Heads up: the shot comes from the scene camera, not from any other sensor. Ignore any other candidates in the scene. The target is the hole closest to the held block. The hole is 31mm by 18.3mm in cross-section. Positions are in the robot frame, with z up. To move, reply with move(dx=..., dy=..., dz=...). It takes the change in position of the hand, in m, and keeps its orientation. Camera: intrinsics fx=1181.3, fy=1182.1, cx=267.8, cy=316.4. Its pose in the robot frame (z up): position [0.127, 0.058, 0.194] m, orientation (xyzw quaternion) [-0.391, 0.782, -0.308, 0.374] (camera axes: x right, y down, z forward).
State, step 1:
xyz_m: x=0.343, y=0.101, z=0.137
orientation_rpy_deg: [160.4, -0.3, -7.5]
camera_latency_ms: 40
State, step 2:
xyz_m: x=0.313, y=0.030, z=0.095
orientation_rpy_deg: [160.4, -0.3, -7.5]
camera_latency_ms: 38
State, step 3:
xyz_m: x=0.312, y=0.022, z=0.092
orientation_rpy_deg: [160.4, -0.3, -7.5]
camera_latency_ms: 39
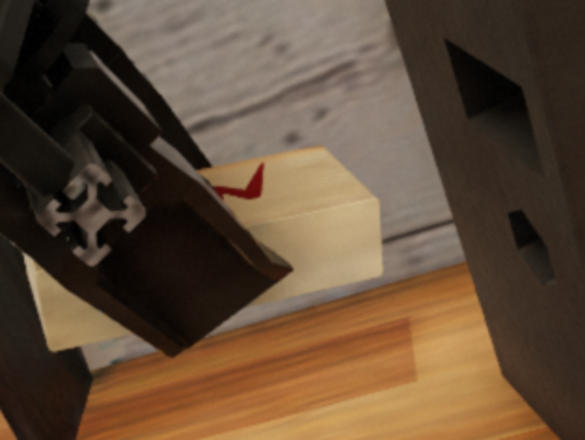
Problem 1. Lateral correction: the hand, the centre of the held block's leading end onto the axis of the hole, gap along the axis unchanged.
move(dx=-0.004, dy=0.001, dz=0.009)
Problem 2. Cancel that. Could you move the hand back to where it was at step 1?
move(dx=0.031, dy=0.079, dz=0.045)
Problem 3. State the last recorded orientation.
[160.4, -0.3, -7.5]
